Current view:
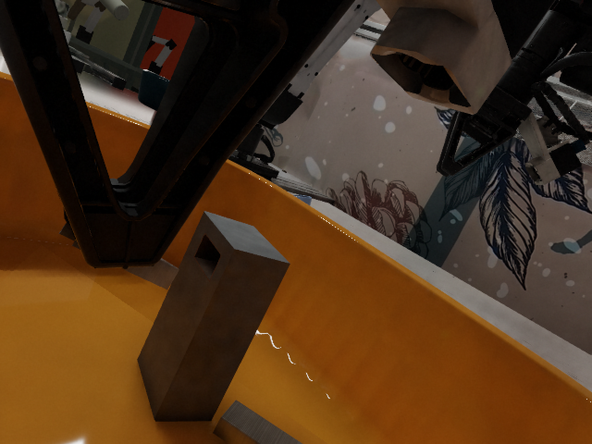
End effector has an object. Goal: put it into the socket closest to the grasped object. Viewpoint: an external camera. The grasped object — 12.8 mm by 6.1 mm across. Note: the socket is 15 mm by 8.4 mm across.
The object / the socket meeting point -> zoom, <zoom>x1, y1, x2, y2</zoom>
<zoom>100, 200, 290, 390</zoom>
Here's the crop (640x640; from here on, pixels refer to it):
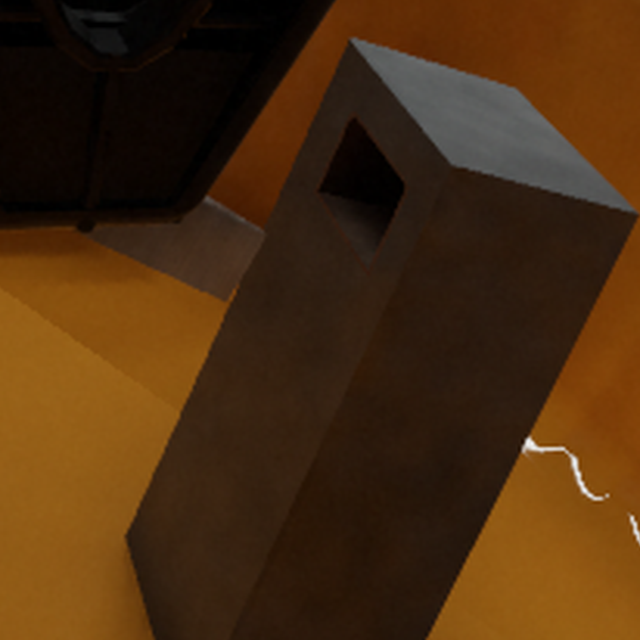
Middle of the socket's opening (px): [360, 189]
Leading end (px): [213, 245]
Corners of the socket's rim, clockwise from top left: [353, 113], [406, 186], [367, 270], [317, 191]
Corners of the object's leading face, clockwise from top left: [202, 192], [267, 233], [226, 303], [163, 255]
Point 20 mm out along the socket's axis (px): [143, 136]
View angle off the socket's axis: 64 deg
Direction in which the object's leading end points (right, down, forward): [0.61, 0.47, 0.64]
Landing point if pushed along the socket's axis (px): [366, 276]
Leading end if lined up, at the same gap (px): [213, 153]
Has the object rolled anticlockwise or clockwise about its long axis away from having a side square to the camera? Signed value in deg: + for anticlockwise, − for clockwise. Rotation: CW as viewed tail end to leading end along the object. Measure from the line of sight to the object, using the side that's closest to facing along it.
-4
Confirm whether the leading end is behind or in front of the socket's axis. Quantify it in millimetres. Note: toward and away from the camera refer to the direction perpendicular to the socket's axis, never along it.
5.3 mm in front
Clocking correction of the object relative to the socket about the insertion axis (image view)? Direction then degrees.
CW 15 deg
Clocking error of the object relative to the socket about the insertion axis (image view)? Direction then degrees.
CCW 15 deg
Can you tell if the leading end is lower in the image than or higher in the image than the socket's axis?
Lower
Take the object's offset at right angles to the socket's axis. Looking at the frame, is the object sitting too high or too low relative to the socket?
Too low
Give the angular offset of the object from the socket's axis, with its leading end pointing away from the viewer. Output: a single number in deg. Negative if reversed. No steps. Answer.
8
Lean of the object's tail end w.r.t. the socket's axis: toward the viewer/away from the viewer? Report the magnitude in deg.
8 deg toward
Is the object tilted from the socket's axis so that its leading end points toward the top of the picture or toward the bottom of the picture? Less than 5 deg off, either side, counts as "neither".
Down
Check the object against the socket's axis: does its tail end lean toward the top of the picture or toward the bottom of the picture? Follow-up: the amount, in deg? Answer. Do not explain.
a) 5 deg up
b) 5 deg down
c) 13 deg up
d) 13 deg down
c
